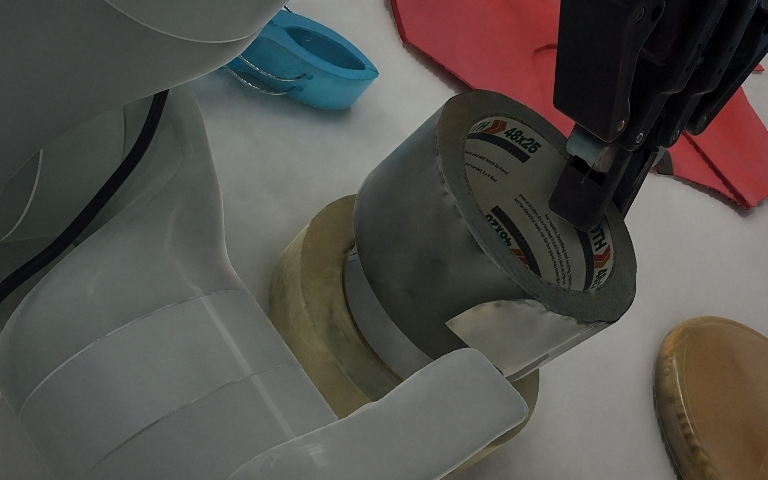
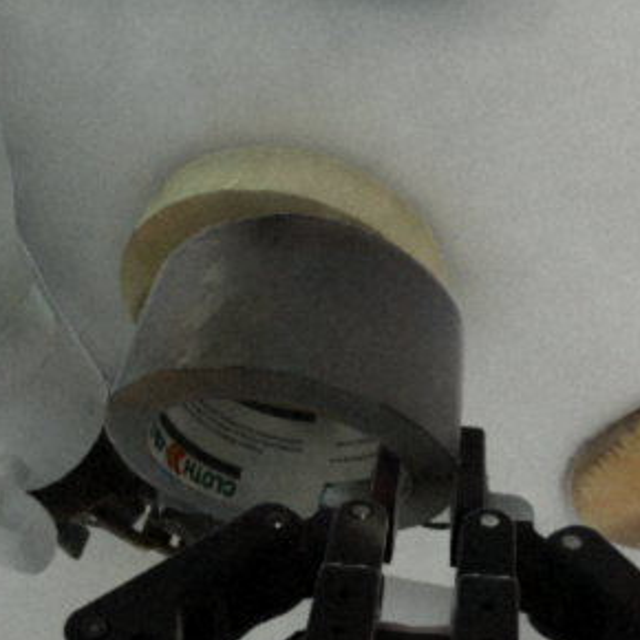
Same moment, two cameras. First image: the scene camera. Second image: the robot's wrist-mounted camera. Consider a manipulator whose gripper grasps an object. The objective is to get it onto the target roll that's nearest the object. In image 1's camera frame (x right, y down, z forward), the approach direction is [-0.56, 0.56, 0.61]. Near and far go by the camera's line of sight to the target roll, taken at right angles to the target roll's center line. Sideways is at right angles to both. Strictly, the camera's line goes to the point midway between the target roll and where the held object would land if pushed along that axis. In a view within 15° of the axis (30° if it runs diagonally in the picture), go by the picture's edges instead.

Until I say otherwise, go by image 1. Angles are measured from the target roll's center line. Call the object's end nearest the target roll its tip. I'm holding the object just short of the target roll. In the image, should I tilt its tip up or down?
Down
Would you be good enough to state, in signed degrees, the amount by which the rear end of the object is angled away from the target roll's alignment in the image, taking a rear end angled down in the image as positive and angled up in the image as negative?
+4°
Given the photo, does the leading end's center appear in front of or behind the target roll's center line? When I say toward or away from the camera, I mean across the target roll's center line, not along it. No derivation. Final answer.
behind
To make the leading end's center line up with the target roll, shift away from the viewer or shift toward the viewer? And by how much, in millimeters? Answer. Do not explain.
toward, 17 mm
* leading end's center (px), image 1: (453, 267)
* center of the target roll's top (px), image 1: (427, 312)
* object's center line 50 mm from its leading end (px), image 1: (540, 200)
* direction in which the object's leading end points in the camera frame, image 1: [-0.61, 0.51, 0.61]
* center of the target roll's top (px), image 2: (275, 324)
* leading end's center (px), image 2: (305, 330)
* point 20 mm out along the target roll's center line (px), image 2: (262, 369)
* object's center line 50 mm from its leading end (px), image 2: (276, 469)
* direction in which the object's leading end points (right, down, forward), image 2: [0.12, -0.72, 0.68]
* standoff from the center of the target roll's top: 12 mm
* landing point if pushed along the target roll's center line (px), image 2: (312, 305)
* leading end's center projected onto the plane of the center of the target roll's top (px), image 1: (436, 282)
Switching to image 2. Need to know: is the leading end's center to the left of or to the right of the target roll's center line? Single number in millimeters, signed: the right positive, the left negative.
10
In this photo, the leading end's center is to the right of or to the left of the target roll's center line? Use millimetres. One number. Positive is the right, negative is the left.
10
